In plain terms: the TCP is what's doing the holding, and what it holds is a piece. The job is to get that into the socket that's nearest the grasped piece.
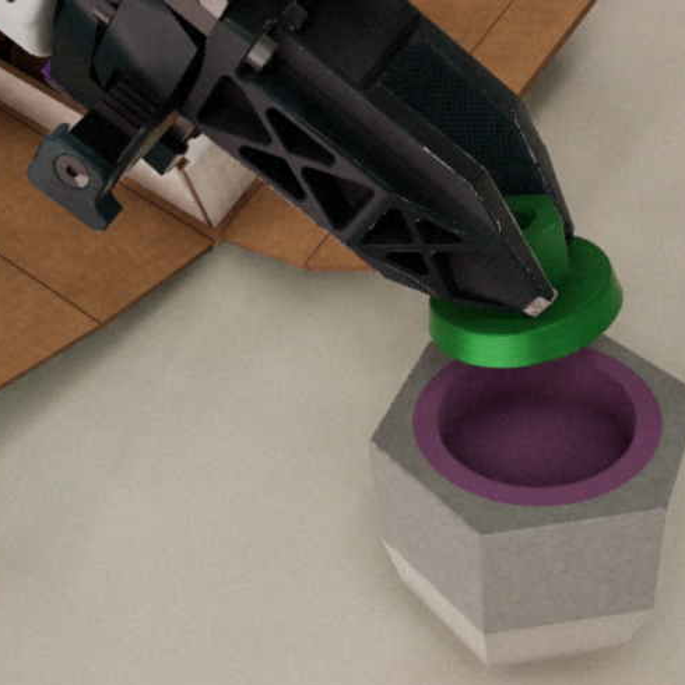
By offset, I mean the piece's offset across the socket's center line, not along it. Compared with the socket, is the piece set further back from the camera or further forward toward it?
Further back

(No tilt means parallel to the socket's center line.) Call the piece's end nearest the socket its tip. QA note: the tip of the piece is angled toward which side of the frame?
Right

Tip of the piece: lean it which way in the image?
Left

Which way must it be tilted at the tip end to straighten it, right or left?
left

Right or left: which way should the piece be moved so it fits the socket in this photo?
right

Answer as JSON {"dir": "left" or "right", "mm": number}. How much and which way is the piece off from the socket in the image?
{"dir": "left", "mm": 2.6}
